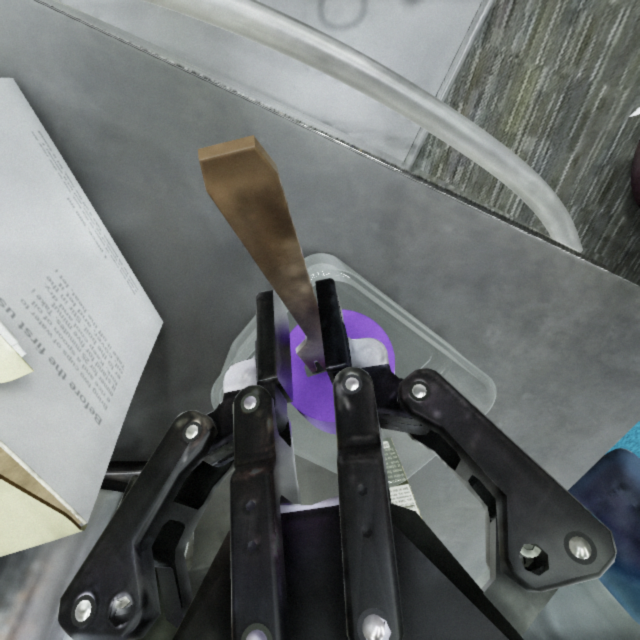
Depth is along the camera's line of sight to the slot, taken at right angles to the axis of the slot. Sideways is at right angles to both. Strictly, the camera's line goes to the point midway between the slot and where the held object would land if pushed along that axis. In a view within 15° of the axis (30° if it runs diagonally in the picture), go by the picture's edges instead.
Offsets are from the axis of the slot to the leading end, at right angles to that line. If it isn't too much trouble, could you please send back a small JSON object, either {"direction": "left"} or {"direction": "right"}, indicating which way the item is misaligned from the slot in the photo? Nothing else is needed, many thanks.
{"direction": "left"}

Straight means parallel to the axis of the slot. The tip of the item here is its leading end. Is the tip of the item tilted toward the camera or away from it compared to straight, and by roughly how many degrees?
Away from the camera, 6°

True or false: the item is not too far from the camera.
True

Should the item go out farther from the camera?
Yes

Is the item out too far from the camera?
No

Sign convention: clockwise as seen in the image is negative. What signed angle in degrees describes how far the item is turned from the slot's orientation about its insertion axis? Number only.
-7
